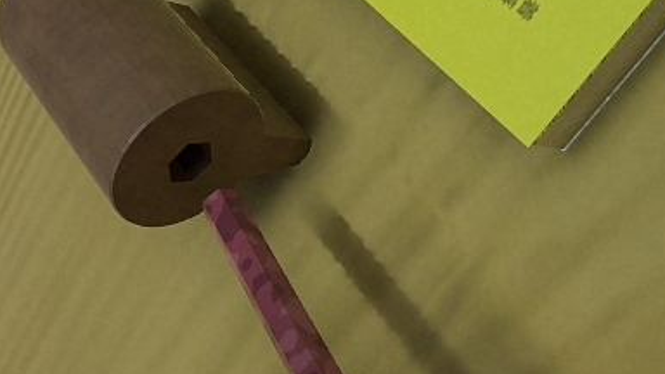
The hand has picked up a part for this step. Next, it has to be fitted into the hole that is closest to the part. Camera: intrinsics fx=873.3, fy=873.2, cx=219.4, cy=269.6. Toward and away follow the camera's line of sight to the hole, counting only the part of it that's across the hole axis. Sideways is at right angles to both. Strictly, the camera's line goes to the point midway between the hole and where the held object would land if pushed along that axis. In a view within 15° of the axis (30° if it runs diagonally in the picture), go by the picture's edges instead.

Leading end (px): [220, 202]
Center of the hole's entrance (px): [190, 162]
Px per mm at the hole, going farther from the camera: 3.4
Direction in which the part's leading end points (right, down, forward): [-0.37, -0.71, 0.59]
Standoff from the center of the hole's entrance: 8.8 mm
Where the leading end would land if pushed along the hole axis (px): [194, 169]
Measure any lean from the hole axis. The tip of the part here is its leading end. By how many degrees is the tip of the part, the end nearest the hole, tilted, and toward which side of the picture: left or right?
7° to the right
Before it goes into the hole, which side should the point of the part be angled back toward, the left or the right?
It should be angled back toward the left.
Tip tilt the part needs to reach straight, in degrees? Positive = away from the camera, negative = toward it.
-8°
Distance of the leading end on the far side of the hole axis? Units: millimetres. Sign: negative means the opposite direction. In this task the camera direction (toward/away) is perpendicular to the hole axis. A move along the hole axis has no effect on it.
2.4
